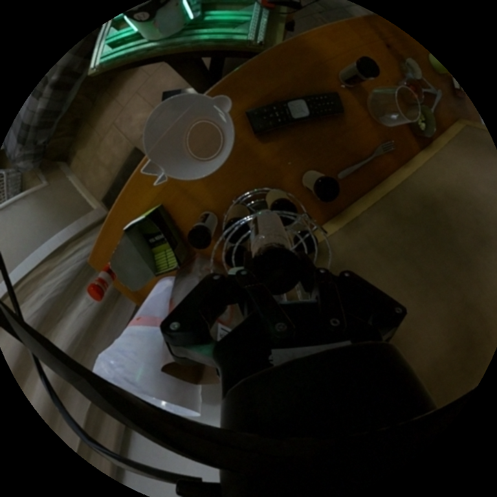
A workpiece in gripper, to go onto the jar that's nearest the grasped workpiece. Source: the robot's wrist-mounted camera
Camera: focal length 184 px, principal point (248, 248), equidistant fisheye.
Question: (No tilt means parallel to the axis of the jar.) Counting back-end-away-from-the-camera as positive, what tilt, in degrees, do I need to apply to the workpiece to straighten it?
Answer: 14 degrees

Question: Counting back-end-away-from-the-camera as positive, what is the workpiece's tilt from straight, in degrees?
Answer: -14 degrees
